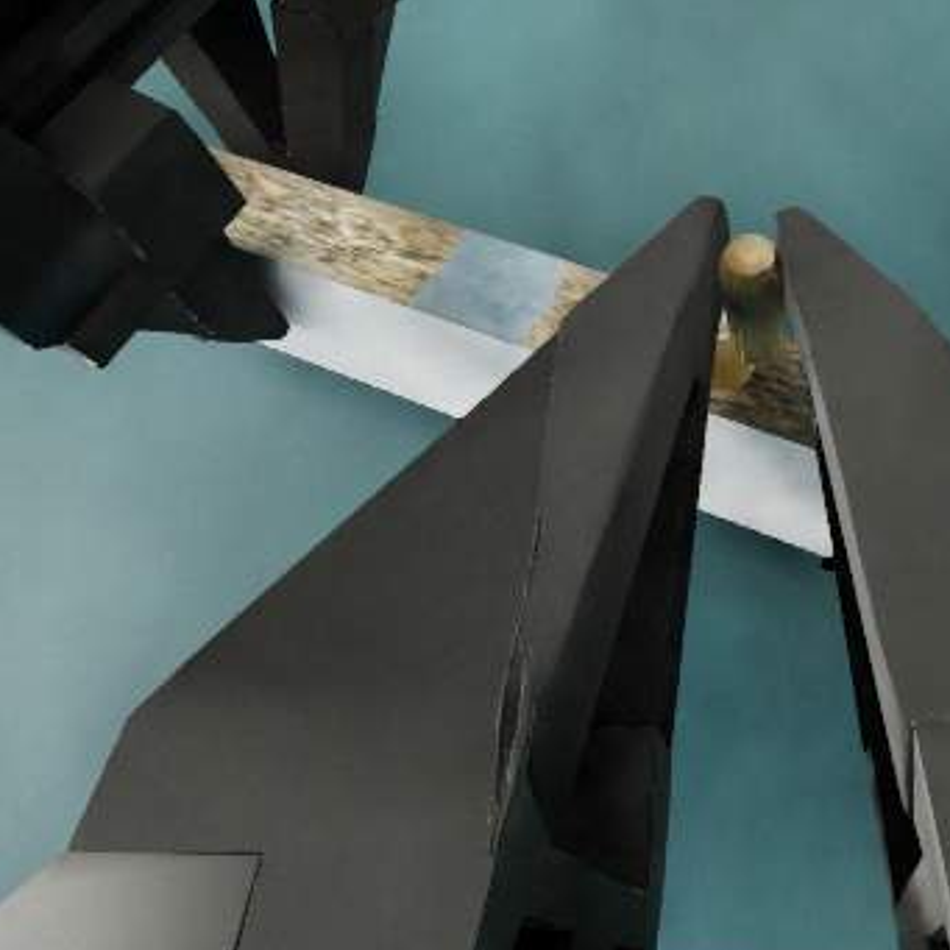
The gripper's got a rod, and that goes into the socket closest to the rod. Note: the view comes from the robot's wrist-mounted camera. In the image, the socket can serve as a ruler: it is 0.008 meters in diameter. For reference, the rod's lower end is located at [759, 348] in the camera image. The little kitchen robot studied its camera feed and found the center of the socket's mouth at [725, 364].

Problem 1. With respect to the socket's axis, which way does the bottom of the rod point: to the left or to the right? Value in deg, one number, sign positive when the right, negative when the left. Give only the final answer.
1
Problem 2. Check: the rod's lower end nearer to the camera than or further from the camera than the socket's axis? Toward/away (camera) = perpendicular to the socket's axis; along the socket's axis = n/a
further
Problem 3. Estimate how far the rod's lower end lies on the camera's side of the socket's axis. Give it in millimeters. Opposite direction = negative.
-1
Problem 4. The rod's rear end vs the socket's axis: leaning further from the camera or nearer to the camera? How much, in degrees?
0 degrees
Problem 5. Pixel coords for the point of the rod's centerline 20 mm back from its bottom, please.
[751, 274]
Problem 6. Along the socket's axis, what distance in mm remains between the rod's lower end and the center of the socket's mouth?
2 mm
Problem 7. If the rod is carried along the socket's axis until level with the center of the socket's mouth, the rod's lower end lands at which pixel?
[759, 353]
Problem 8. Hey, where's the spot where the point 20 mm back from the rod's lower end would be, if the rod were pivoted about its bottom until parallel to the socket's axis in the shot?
[755, 274]
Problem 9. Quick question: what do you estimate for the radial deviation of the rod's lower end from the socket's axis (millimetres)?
5 mm
